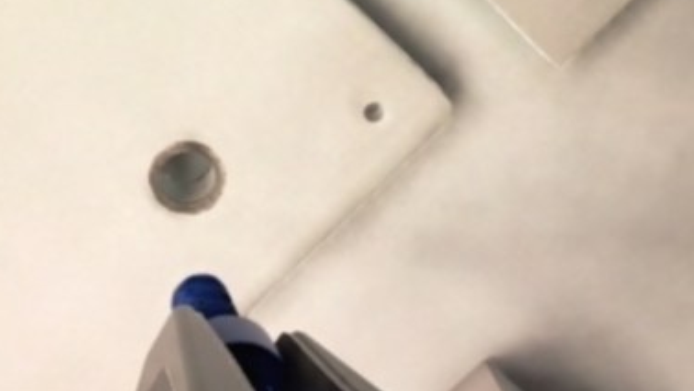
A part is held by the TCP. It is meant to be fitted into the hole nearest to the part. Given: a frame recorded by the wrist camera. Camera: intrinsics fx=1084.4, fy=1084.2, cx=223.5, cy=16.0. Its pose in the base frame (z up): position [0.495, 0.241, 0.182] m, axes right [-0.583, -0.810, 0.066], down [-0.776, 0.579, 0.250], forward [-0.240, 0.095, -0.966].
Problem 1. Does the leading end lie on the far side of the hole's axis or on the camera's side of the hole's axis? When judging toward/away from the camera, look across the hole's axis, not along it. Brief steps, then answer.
Leading end at (199, 300), hole at (187, 178)
Gap along the axis ≈ 31.7 mm
Pushed straight in, it lands at (190, 203)
Its miss has a component of 25.8 px away from the camera
Scale that way ≈ 5.63 px/mm
Offset = 25.8 / 5.63 = 4.6 mm
Answer: Far side
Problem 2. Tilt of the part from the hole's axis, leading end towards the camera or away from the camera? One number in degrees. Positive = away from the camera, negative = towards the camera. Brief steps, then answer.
If it were straight, the part would be seen about 29° from end-on
It's seen about 23° from end-on
Its tail end leans 29 - 23 = 6° towards the camera, so its leading end points away from the camera
Answer: 6
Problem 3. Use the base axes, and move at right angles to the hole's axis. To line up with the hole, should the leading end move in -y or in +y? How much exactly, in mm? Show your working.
Move right ≈ -0.2 mm, along [-0.53, -0.85, 0.00]
Move away from the camera ≈ -4.6 mm, along [-0.85, 0.53, 0.00]
y: -0.2 × -0.85 + -4.6 × 0.53 = -2.3 mm
Answer: -y, 2.3 mm
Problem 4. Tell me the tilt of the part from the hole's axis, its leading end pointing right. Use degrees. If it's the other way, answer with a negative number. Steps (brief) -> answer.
Leading end at (199, 300)
10 mm back along its center line: (211, 329)
If it were straight, that would be at (202, 339)
The difference has a component of 9.2 px right
At about 7.82 px/mm, that's 9.2 / 7.82 = 1.2 mm
Its tail end leans asin(1.2 / 10) = 7° that way, so its leading end points left
Answer: -7
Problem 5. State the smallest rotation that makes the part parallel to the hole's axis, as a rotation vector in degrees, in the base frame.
[-9, -2, 0]
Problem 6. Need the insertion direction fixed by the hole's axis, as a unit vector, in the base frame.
[0.00, 0.00, -1.00]
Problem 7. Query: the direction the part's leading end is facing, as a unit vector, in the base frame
[-0.04, 0.16, -0.99]
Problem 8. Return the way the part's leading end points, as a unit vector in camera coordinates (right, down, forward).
[-0.17, -0.12, 0.98]
